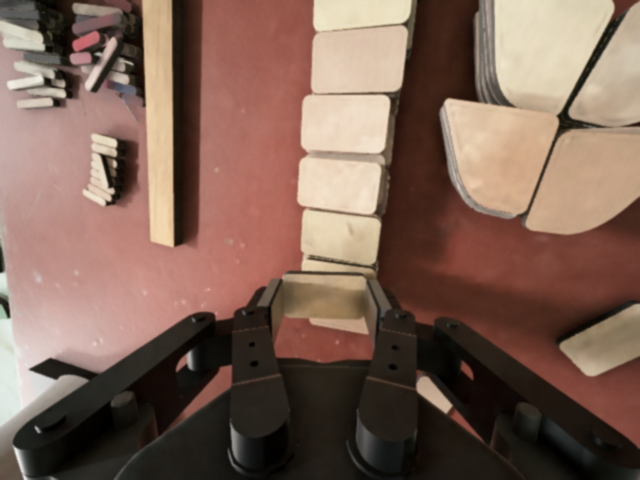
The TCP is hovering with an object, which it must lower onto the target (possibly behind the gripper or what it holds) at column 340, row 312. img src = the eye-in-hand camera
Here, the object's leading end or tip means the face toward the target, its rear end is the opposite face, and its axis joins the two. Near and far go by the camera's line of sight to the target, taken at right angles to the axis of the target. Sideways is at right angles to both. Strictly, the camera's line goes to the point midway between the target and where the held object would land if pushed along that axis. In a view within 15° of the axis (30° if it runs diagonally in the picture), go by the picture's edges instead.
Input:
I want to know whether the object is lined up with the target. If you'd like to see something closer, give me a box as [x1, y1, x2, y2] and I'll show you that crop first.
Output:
[220, 200, 420, 400]
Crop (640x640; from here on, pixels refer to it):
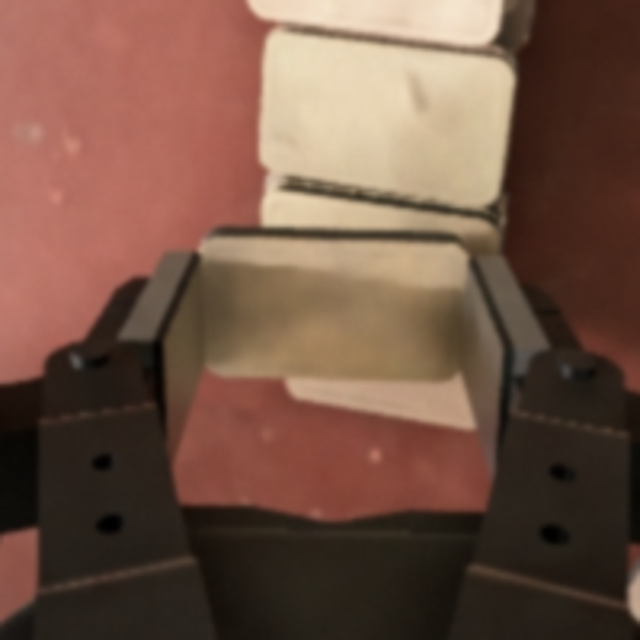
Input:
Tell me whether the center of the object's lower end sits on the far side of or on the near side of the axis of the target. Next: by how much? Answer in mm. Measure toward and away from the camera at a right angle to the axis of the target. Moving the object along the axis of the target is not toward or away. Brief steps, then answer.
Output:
Leading end at (333, 298), target at (384, 359)
Gap along the axis ≈ 34.3 mm
Pushed straight on, it lands at (374, 232)
Its miss has a component of 107.6 px to the near side
Scale that way ≈ 3.94 px/mm
Offset = 107.6 / 3.94 = 27.3 mm
Final answer: near side, 27.3 mm
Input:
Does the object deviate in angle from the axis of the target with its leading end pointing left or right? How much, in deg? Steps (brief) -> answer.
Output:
Leading end at (333, 298)
10 mm back along its center line: (332, 328)
If it were straight, that would be at (317, 323)
The difference has a component of 15.7 px right
At about 5.8 px/mm, that's 15.7 / 5.8 = 2.7 mm
Its rear end leans asin(2.7 / 10) = 16° that way, so its leading end points left
Final answer: left, 16°
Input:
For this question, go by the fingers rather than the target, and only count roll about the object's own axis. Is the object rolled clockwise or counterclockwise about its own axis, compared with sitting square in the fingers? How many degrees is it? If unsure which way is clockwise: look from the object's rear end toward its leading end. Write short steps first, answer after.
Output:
Across its leading end, its midline runs from (204, 294) to (462, 302)
Square in the fingers, that would run from (204, 295) to (462, 301)
So it's rolled about 1° clockwise
Final answer: clockwise, 1°
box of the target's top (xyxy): [284, 287, 494, 434]
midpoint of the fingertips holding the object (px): (333, 313)
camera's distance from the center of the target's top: 20.3 cm
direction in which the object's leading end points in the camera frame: [0.02, -0.33, 0.95]
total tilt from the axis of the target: 16°
